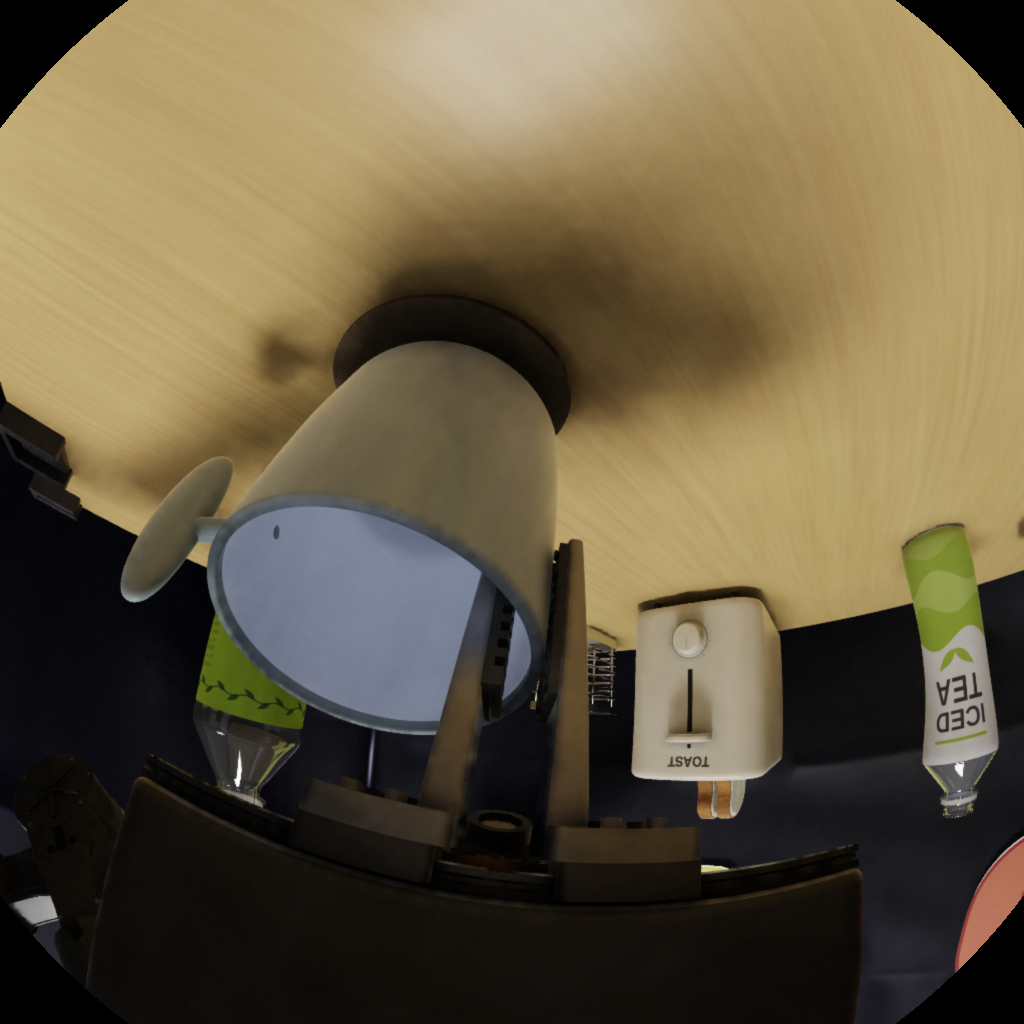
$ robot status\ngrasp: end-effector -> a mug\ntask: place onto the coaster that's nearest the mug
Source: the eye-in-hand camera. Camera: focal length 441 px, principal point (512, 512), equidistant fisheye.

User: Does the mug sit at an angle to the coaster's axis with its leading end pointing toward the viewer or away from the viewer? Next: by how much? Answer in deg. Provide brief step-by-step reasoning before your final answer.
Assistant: If it were straight, the mug would be seen about 57° from end-on
It's seen about 29° from end-on
Its tail end leans 57 - 29 = 28° toward the viewer, so its leading end points away from the viewer
So: away, 28°
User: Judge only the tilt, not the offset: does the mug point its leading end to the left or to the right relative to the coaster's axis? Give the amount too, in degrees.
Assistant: right, 5°
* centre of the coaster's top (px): (447, 398)
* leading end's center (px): (439, 455)
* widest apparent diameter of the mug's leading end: 229 px
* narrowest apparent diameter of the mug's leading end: 203 px
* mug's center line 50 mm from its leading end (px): (406, 533)
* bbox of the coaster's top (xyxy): [332, 300, 570, 465]
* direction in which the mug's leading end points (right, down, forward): [0.05, -0.55, 0.83]
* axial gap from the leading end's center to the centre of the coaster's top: 28.6 mm
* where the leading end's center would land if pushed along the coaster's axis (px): (452, 400)
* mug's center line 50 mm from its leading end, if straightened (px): (412, 579)
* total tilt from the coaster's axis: 29°
